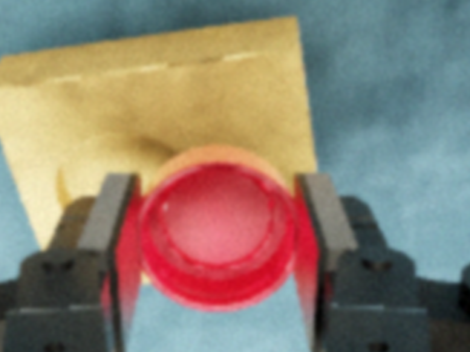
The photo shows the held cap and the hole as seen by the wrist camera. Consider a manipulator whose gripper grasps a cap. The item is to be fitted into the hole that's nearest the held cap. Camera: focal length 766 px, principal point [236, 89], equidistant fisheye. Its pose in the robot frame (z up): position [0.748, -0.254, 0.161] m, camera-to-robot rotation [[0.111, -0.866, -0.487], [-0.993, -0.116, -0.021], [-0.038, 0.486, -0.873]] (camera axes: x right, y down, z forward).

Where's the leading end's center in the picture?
[217, 215]
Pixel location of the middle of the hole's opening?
[127, 195]
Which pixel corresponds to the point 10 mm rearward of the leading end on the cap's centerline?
[218, 236]
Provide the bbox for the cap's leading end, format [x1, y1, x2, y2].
[140, 143, 293, 281]
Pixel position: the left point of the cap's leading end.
[141, 202]
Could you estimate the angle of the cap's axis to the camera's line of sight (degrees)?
25
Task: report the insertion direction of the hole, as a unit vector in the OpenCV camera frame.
[0.04, -0.49, 0.87]
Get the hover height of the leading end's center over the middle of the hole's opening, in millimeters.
19.1
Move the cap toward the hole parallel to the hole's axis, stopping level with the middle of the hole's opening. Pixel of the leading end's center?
[222, 163]
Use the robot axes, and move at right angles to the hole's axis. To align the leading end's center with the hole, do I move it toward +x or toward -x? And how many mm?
12.7 mm -x
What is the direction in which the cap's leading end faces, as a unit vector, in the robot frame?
[-0.24, 0.05, -0.97]
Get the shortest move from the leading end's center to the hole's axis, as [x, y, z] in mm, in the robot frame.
[-12.7, 21.4, 0.0]
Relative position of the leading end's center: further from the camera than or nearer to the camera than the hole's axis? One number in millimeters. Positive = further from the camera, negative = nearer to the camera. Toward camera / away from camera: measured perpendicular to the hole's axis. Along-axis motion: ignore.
-14.3
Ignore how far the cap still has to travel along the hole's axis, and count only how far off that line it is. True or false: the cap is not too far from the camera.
True
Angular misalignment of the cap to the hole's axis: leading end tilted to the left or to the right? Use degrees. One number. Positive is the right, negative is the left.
-2
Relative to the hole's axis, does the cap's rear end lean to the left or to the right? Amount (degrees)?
2 deg right
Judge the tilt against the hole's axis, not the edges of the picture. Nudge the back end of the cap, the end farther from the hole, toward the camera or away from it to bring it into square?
Away from it
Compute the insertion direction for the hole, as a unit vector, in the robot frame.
[0.00, 0.00, -1.00]
